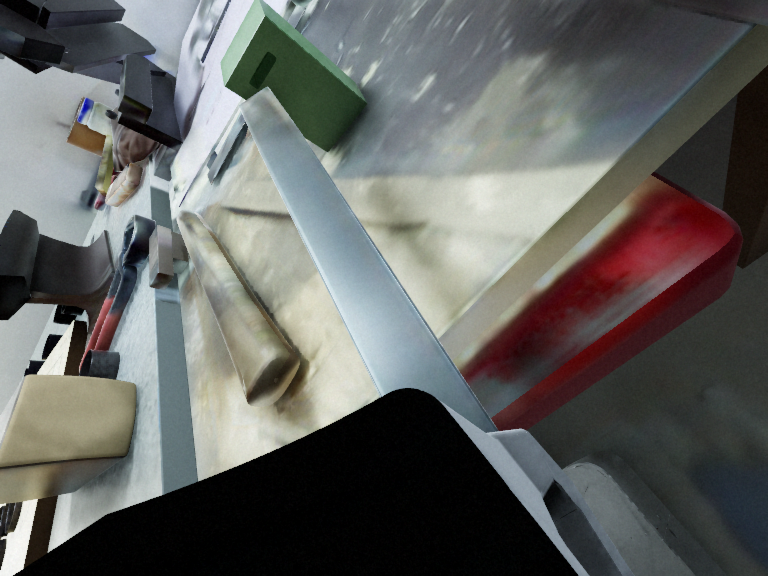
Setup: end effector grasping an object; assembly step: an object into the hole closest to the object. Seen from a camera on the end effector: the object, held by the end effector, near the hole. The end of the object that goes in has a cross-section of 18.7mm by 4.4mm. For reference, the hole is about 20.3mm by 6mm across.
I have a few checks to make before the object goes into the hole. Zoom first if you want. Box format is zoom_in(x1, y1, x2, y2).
zoom_in(190, 10, 350, 170)
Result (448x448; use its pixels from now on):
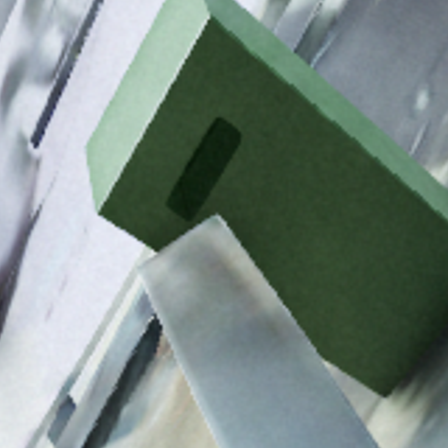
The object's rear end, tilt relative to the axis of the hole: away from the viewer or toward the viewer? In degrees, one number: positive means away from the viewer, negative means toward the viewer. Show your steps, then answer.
If it were straight, the object would be seen about 26° from end-on
It's seen about 24° from end-on
Its rear end leans 26 - 24 = 2° toward the viewer, so its leading end points away from the viewer
Answer: -2
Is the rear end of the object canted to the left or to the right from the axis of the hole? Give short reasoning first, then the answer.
Leading end at (183, 250)
50 mm back along its center line: (262, 389)
If it were straight, that would be at (224, 413)
The difference has a component of 43.6 px to the right
At about 6.71 px/mm, that's 43.6 / 6.71 = 6.5 mm
Its rear end leans asin(6.5 / 50) = 7° that way, so its leading end points to the left
Answer: Right
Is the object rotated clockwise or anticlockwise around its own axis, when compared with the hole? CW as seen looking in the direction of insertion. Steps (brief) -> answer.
Across its leading end, its midline runs from (142, 278) to (225, 223)
Matched to the hole, that would run from (159, 294) to (208, 206)
So it's rolled about 25° clockwise
Answer: Clockwise
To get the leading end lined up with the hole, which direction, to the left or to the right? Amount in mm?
7.4 mm right
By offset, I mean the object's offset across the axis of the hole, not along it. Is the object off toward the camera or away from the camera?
away from the camera
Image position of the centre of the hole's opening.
(203, 170)
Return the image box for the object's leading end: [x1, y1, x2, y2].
[134, 211, 232, 289]
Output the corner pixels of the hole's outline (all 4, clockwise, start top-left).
(217, 113), (246, 135), (190, 224), (162, 204)
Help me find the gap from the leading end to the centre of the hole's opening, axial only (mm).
24.5
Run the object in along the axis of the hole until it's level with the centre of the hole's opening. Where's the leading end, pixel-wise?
(167, 187)
